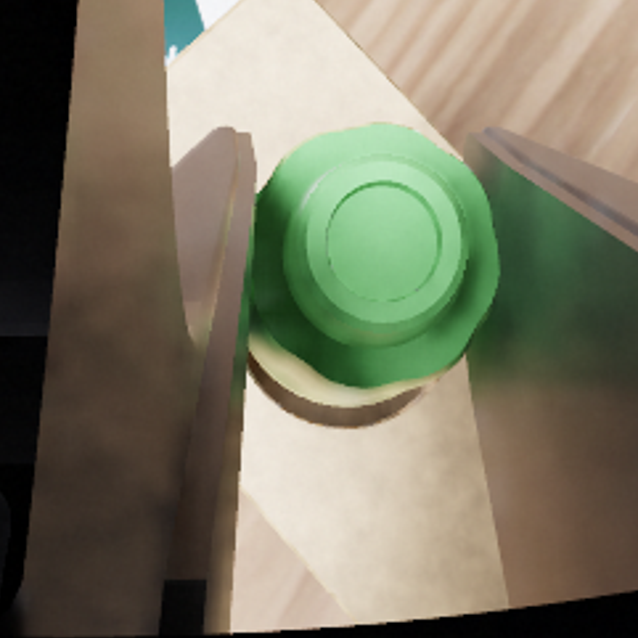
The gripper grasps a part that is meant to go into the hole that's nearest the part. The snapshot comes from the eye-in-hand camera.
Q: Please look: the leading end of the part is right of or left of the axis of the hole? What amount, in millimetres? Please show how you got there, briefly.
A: Leading end at [348, 281], hole at [346, 303]
Gap along the axis ≈ 30.9 mm
Pushed straight in, it lands at [344, 303]
Its miss has a component of 2.7 px left
Scale that way ≈ 11.03 px/mm
Offset = 2.7 / 11.03 = 0.2 mm
So: 0.2 mm left
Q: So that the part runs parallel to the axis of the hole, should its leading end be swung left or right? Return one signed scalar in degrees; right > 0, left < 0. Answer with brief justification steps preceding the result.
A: Leading end at [348, 281]
20 mm back along its center line: [373, 253]
If it were straight, that would be at [352, 262]
The difference has a component of 20.2 px right
At about 15.54 px/mm, that's 20.2 / 15.54 = 1.3 mm
Its rear end leans asin(1.3 / 20) = 4° that way, so its leading end points left
So: 4
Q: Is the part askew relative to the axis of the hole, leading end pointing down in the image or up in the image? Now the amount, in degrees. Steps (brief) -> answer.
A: Leading end at [348, 281]
20 mm back along its center line: [373, 253]
If it were straight, that would be at [352, 262]
The difference has a component of 8.9 px up in the image
At about 16.22 px/mm, that's 8.9 / 16.22 = 0.5 mm
Its rear end leans asin(0.5 / 20) = 1° that way, so its leading end points down in the image
So: 1° down
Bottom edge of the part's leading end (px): [347, 406]
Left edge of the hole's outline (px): [229, 303]
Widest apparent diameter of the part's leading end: 243 px
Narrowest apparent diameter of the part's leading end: 231 px
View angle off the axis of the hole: 3°
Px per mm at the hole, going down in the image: 11.6
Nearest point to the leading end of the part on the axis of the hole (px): [351, 282]
